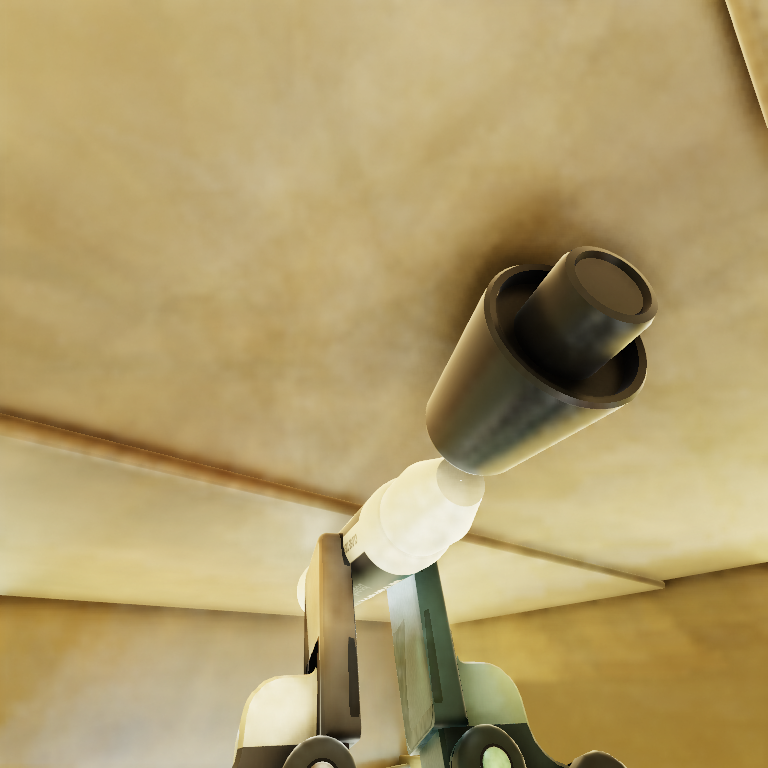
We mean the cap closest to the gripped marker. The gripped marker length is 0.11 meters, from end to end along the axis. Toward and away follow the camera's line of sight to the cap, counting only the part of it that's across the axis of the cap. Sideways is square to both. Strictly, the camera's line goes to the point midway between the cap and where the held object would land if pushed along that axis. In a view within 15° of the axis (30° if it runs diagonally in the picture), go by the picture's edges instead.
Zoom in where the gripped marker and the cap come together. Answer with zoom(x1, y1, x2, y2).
zoom(330, 350, 600, 620)
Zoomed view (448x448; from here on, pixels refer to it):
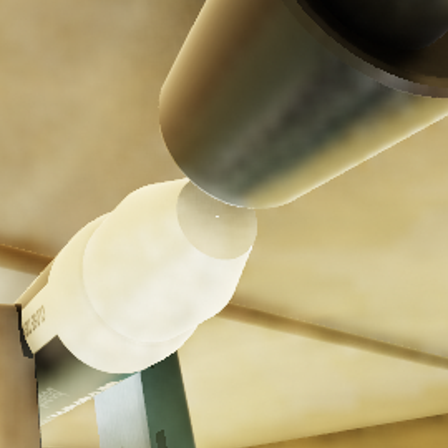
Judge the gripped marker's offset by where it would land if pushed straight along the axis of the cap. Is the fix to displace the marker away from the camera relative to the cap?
Yes
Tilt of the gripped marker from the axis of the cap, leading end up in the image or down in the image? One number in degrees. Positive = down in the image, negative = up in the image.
1
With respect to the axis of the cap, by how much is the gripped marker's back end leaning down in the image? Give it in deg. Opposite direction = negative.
-1
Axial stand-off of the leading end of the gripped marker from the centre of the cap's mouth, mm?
6 mm
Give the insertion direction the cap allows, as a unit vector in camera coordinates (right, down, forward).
[0.27, -0.52, -0.81]
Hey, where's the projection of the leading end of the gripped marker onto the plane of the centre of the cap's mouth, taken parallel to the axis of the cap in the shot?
(246, 190)
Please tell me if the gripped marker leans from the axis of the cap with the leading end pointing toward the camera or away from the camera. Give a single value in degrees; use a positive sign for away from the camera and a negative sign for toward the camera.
1
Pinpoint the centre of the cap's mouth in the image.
(238, 127)
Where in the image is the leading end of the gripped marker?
(217, 216)
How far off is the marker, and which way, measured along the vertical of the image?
4 mm toward the bottom
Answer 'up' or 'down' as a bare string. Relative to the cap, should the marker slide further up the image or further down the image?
up
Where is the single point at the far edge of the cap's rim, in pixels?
(284, 85)
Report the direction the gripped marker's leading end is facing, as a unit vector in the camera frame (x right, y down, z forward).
[0.29, -0.52, -0.80]
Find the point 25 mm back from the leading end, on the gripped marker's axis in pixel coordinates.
(125, 289)
